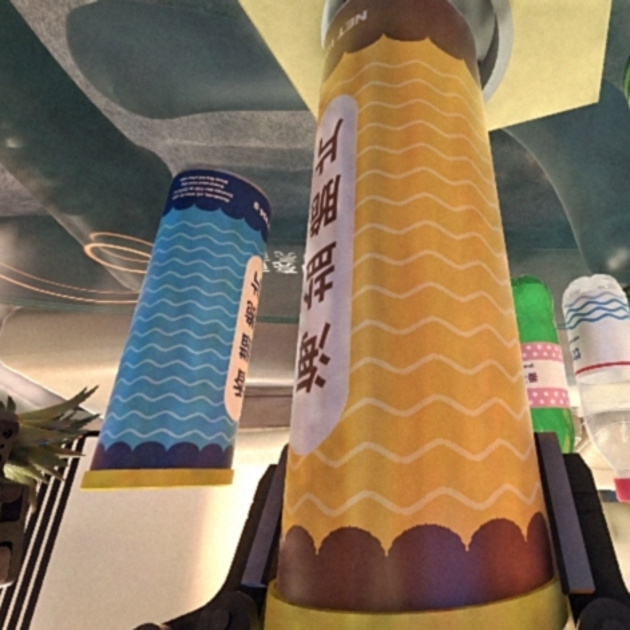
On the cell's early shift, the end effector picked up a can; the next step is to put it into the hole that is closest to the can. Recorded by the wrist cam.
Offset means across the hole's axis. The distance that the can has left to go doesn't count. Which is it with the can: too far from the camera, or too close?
Too far from the camera, 5.0 mm.

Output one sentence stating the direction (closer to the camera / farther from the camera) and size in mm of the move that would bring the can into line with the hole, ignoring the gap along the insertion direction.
Move it 5.0 mm closer to the camera.

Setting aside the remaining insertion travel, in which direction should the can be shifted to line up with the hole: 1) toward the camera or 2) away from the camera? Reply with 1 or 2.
1

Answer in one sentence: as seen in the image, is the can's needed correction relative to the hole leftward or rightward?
Its needed correction is rightward.

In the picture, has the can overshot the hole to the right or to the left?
It has overshot to the left.

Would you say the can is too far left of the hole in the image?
Yes
